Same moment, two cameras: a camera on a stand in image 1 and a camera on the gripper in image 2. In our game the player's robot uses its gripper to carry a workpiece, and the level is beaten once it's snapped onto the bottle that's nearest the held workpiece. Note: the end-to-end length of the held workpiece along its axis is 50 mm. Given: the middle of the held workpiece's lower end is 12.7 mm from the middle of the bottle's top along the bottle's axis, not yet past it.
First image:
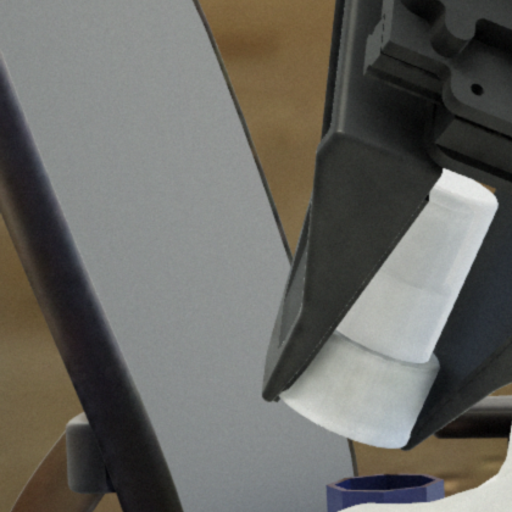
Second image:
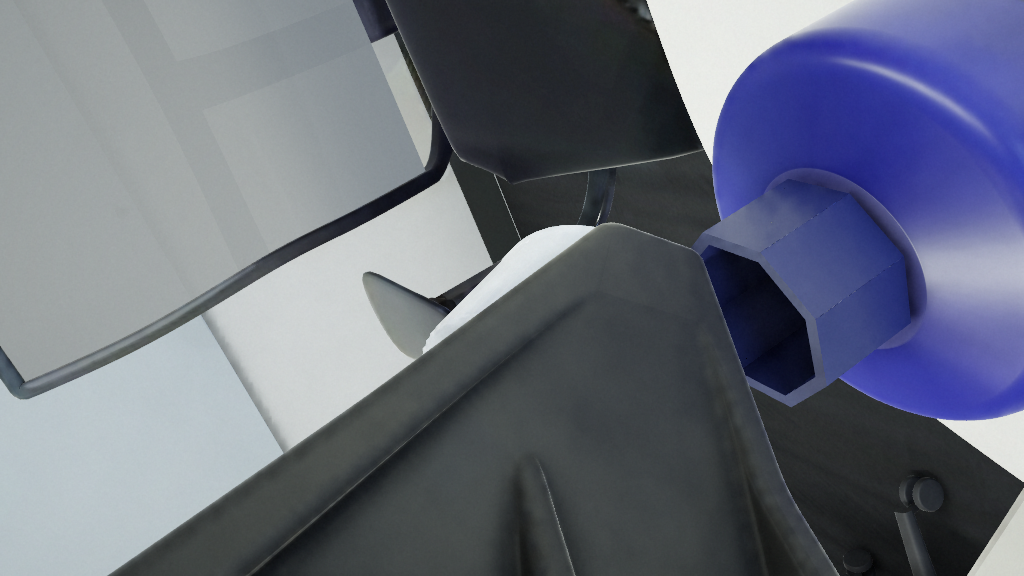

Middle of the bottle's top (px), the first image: (384, 482)
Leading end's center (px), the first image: (340, 413)
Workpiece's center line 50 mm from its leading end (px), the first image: (446, 179)
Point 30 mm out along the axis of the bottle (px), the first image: (376, 325)
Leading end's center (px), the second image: (601, 332)
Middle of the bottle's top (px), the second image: (747, 321)
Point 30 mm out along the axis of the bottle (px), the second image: (529, 472)
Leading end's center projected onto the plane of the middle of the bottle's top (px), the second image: (684, 278)
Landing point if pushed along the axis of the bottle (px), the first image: (343, 479)

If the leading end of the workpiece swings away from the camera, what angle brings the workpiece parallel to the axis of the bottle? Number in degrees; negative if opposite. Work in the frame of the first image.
-10

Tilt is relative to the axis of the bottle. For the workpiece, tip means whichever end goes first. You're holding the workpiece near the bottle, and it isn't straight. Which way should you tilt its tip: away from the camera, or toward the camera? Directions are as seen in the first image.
toward

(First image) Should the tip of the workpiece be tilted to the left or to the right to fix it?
The tip should be tilted to the right.

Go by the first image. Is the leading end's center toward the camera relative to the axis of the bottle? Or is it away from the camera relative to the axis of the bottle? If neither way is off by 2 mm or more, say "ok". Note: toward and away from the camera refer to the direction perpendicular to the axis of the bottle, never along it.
Away

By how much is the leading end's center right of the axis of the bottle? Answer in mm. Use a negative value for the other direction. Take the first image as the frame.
-7.8

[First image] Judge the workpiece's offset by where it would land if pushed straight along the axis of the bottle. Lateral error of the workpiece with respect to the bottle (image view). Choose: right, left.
Left

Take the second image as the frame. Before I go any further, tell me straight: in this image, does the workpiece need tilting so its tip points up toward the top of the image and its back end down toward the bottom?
No

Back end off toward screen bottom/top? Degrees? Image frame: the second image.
Toward screen bottom, 15°
